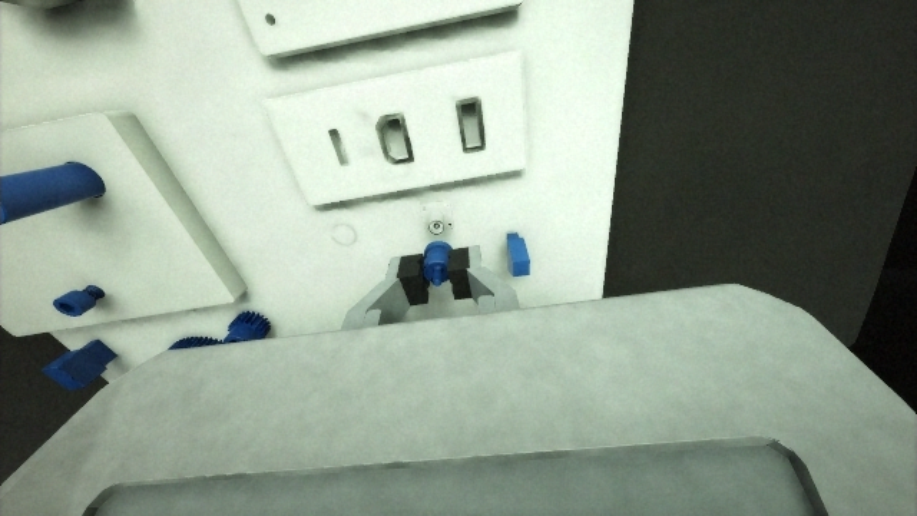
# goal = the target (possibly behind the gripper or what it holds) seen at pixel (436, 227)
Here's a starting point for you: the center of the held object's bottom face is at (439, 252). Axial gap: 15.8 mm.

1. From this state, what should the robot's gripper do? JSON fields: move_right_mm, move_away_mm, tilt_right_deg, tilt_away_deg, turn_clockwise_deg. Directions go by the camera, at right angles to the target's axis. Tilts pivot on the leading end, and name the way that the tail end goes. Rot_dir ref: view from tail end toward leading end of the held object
{"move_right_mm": -2.2, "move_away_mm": -6.2, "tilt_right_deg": 0, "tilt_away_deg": -8, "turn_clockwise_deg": 0}
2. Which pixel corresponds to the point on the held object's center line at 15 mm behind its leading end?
(437, 272)
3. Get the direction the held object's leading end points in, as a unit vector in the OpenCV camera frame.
[-0.01, -0.62, 0.78]
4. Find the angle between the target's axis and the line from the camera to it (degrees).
24
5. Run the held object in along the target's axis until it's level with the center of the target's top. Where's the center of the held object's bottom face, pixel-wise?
(439, 238)
